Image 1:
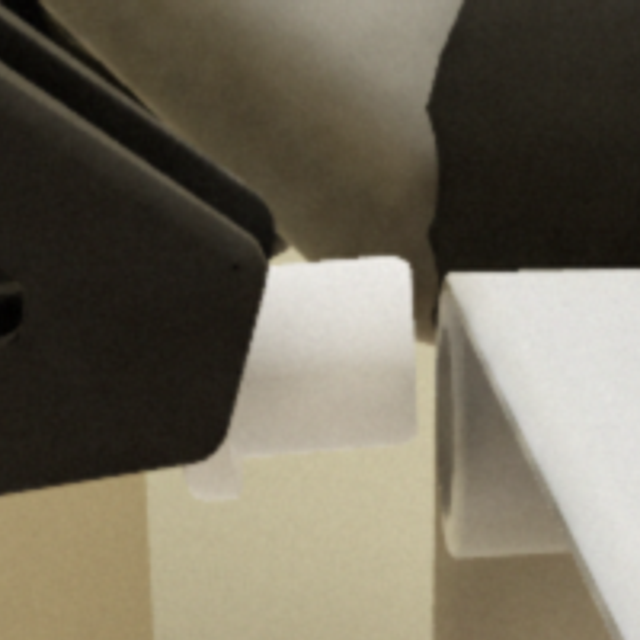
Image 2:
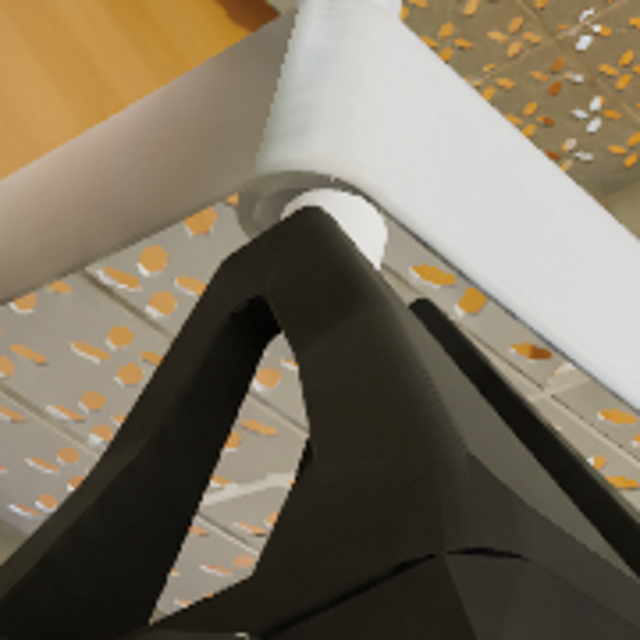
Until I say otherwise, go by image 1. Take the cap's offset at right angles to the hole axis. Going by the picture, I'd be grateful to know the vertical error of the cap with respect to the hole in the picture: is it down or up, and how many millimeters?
Up, 5.2 mm

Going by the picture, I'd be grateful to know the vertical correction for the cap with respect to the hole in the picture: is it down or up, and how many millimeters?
Down, 5.2 mm

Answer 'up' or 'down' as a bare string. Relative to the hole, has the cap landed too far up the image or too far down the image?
up

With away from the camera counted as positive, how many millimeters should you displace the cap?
0.8 mm

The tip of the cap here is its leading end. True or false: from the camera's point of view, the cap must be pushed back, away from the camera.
True

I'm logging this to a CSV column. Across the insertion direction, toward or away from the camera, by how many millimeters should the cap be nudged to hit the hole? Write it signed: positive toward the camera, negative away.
-0.8

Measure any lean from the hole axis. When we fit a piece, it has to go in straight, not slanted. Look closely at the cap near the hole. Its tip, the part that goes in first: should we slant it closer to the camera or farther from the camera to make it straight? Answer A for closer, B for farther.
B
